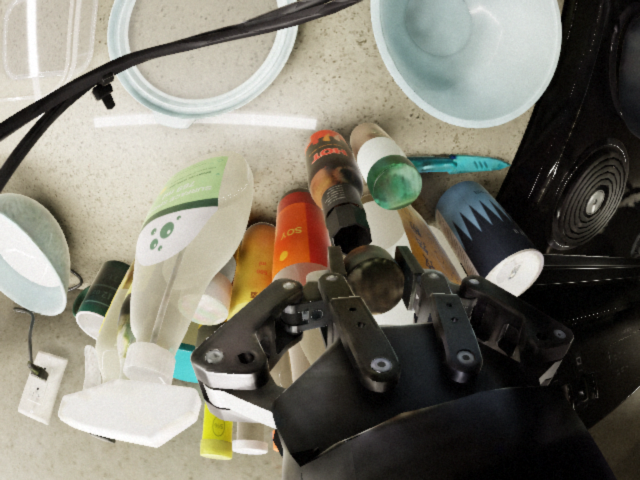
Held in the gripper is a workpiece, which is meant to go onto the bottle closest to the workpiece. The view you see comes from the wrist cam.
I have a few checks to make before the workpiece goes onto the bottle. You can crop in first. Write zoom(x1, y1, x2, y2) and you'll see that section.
zoom(270, 180, 420, 330)
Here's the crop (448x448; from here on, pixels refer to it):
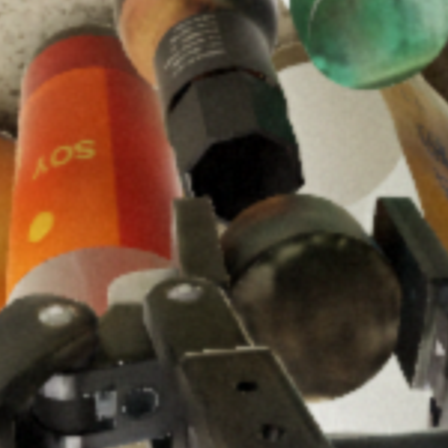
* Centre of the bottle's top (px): (243, 178)
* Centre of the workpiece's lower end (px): (291, 273)
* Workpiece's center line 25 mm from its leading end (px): (315, 325)
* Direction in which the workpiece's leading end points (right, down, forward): [-0.01, -0.26, 0.96]
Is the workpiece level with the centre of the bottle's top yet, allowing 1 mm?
No
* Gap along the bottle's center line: 25.1 mm
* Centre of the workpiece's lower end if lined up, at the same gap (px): (264, 261)
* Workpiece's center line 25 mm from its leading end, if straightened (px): (318, 372)
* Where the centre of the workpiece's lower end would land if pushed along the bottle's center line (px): (268, 191)
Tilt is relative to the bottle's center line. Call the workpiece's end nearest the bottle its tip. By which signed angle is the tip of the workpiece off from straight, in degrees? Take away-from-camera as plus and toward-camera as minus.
+25°
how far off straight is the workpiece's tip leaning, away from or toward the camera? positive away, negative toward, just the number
+25°
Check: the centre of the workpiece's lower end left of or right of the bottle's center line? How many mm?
Right, 4.7 mm
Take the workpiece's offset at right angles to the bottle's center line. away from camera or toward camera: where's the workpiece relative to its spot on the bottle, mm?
away from camera, 5.7 mm
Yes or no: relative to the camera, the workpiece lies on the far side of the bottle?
Yes
